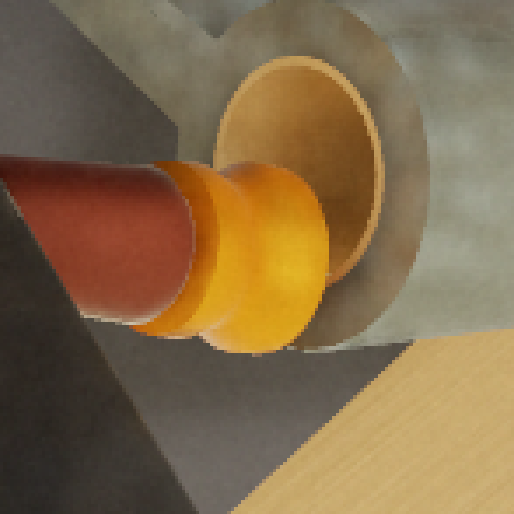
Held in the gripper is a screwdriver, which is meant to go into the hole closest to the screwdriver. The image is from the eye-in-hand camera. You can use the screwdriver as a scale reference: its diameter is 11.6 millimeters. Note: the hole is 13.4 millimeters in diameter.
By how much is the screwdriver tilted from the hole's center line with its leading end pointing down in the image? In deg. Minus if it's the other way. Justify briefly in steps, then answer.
Leading end at (268, 260)
10 mm back along its center line: (144, 245)
If it were straight, that would be at (146, 270)
The difference has a component of 24.9 px up in the image
At about 17.07 px/mm, that's 24.9 / 17.07 = 1.5 mm
Its tail end leans asin(1.5 / 10) = 9° that way, so its leading end points down in the image
Answer: 9
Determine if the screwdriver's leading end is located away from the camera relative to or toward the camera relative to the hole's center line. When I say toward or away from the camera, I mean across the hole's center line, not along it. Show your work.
Leading end at (268, 260), hole at (295, 174)
Gap along the axis ≈ 2.3 mm
Pushed straight in, it lands at (293, 257)
Its miss has a component of 6.9 px away from the camera
Scale that way ≈ 11.52 px/mm
Offset = 6.9 / 11.52 = 0.6 mm
Answer: away
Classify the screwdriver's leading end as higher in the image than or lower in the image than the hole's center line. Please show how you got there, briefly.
Leading end at (268, 260), hole at (295, 174)
Gap along the axis ≈ 2.3 mm
Pushed straight in, it lands at (293, 257)
Its miss has a component of 83.6 px down in the image
Scale that way ≈ 16.1 px/mm
Offset = 83.6 / 16.1 = 5.2 mm
Answer: lower
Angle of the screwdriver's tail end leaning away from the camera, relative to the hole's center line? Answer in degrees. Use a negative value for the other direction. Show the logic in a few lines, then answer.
If it were straight, the screwdriver would be seen about 45° from end-on
It's seen about 47° from end-on
Its tail end leans 47 - 45 = 2° away from the camera, so its leading end points toward the camera
Answer: 2
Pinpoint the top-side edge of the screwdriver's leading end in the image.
(271, 166)
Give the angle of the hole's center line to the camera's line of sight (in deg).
45 degrees
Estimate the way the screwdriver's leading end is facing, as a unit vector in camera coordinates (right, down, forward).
[0.79, 0.11, 0.60]
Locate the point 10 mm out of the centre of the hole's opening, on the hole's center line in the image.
(175, 179)
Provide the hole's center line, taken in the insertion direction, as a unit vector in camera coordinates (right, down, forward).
[0.78, -0.04, 0.63]
